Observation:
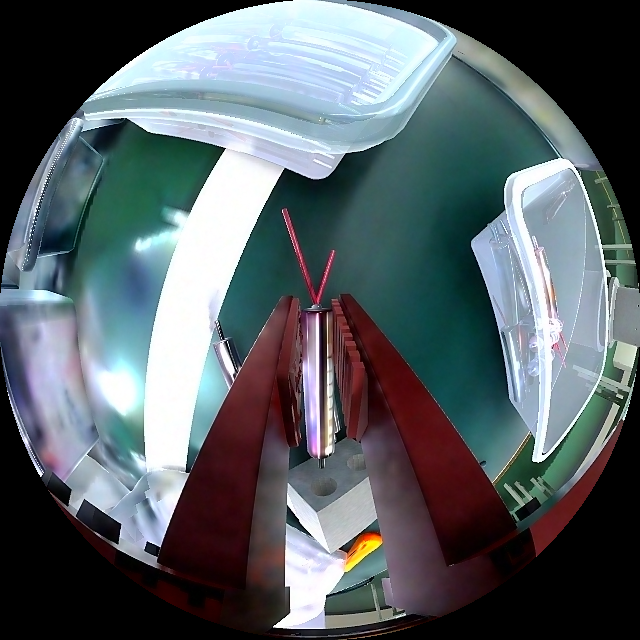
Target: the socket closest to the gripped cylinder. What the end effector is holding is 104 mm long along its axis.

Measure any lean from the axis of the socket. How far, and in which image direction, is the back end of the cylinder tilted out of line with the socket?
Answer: 6° to the right
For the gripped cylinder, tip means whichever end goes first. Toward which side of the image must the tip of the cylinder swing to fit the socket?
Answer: Right
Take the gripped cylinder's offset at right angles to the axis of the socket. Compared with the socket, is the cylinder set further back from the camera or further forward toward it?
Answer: Further back
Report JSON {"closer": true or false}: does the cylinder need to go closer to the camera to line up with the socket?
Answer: {"closer": true}
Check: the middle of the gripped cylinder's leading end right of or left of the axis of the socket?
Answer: right
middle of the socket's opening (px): (323, 486)
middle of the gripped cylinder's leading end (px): (321, 467)
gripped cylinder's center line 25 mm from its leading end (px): (319, 424)
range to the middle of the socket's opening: 11.5 cm
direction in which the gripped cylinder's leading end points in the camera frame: [0.03, 0.99, 0.14]
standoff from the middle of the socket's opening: 12 mm
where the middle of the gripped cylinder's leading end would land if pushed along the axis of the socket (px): (324, 482)
